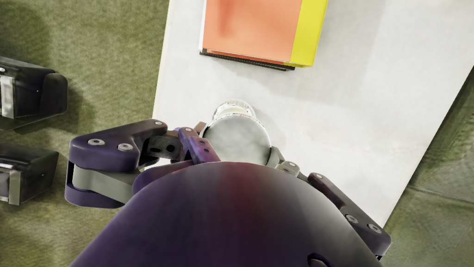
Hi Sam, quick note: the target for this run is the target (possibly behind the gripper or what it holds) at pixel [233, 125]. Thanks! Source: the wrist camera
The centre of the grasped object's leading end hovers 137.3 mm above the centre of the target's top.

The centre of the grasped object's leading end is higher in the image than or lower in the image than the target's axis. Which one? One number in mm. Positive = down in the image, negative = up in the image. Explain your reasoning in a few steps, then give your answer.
Leading end at [235, 144], target at [233, 125]
Gap along the axis ≈ 137.3 mm
Pushed straight on, it lands at [235, 117]
Its miss has a component of 7.5 px up in the image
Scale that way ≈ 0.6 px/mm
Offset = 7.5 / 0.6 = 12.5 mm
Answer: -12.5

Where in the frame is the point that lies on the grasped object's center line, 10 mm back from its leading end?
[235, 148]

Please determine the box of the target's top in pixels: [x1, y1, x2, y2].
[214, 106, 251, 142]

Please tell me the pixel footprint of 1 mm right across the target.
0.6

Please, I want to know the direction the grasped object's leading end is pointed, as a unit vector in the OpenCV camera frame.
[0.00, -0.25, 0.97]

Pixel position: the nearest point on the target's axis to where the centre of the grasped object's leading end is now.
[232, 157]
